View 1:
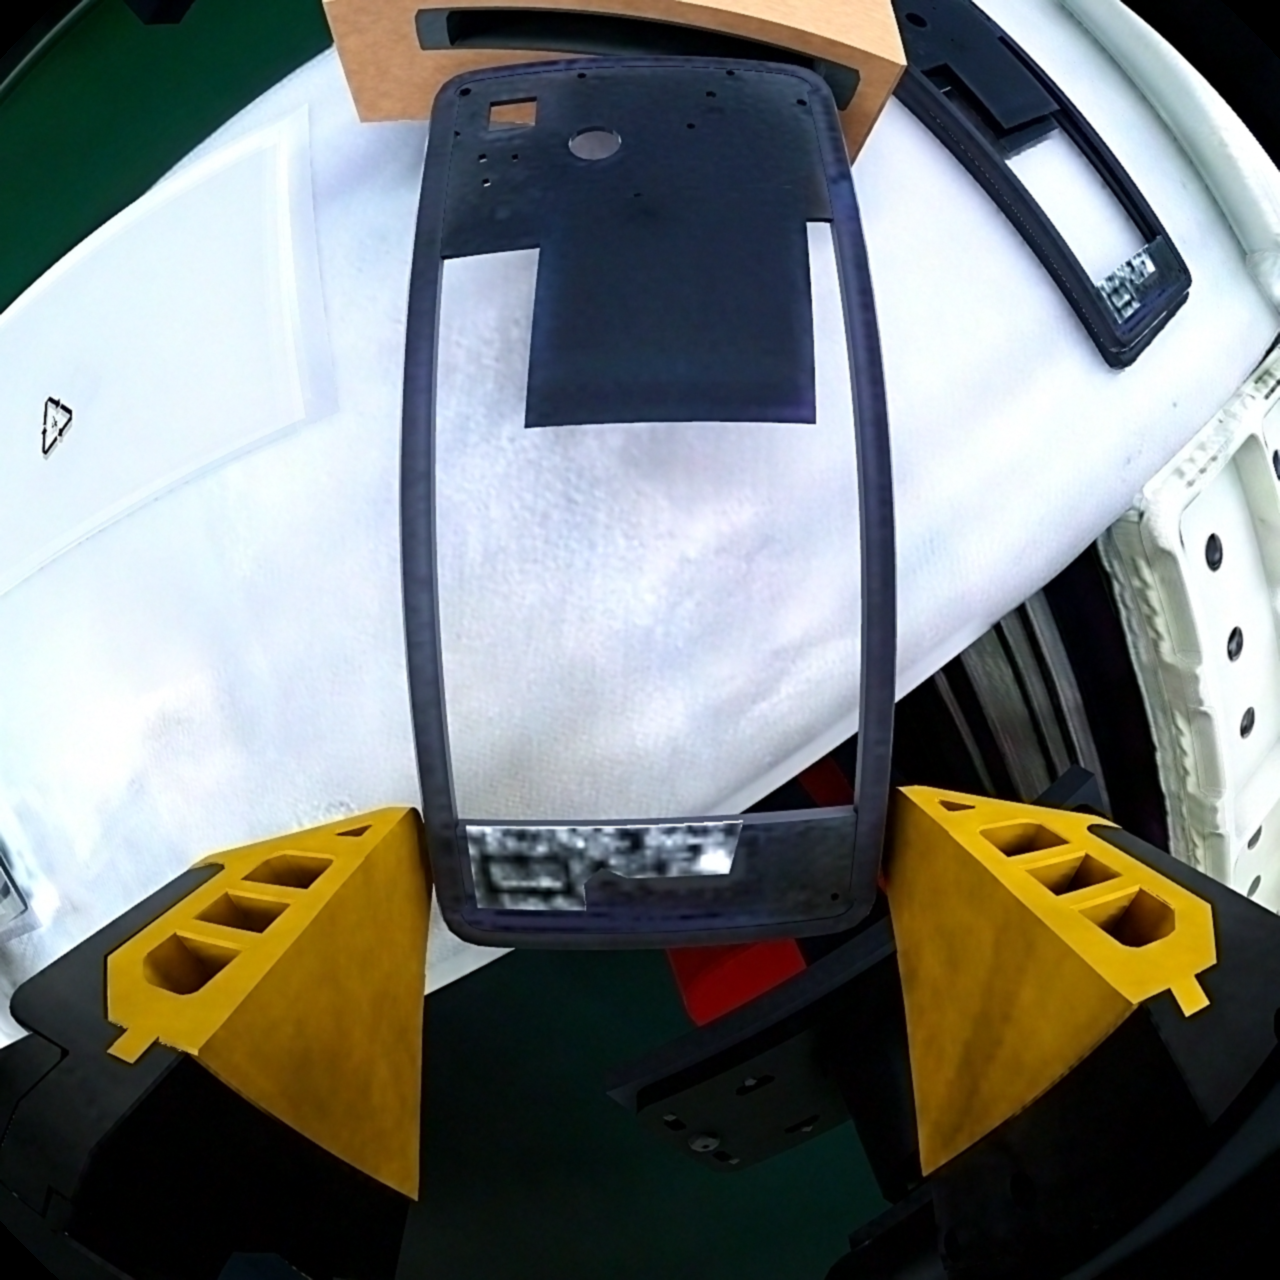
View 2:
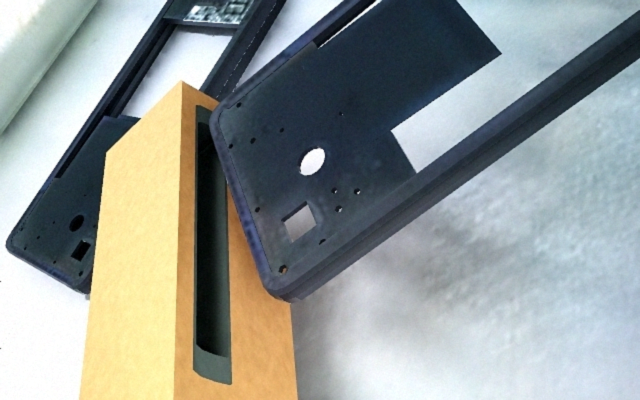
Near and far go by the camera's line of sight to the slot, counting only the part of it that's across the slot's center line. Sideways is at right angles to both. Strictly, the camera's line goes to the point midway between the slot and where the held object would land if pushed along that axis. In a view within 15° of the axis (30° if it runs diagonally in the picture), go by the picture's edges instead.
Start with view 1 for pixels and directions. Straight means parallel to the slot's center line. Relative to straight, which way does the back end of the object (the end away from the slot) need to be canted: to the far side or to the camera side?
Camera side
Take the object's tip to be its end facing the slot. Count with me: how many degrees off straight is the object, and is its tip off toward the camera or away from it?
7 degrees, toward the camera.
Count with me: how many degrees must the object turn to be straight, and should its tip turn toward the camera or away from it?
7 degrees, away from the camera.
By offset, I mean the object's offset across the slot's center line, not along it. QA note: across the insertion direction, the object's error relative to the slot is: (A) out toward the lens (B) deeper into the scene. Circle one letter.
B
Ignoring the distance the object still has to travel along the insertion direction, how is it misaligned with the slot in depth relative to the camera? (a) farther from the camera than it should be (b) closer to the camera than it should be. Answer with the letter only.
a
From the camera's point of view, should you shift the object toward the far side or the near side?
The near side
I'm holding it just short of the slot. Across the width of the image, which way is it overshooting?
To the right.
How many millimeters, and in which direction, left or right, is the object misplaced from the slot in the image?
2.7 mm, right
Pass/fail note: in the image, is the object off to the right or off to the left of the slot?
Off to the right
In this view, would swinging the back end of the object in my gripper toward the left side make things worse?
No
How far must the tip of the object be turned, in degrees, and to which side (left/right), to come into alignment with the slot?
16 degrees, right
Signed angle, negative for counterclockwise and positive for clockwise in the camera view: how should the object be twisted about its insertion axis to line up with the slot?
4°
